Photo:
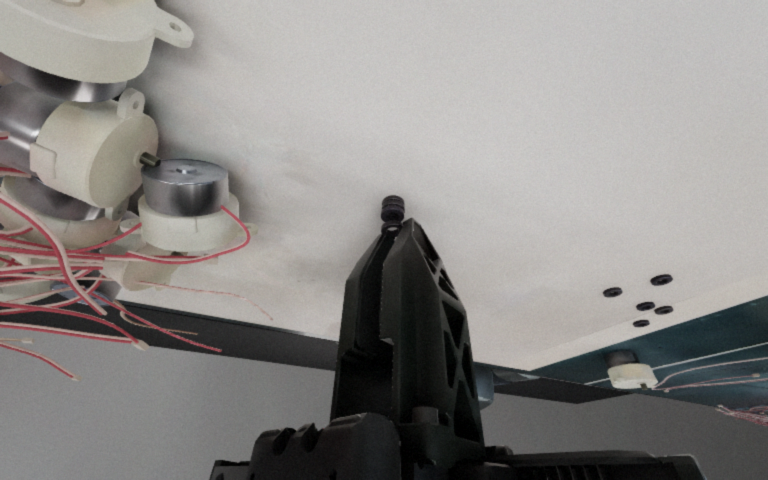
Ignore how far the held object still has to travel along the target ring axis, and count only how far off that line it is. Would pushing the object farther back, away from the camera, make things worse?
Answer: Yes
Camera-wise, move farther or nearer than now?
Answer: Nearer
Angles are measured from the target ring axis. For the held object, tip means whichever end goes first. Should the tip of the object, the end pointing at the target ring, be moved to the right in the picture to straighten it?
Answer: Yes
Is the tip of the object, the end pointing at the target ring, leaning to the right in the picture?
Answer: No
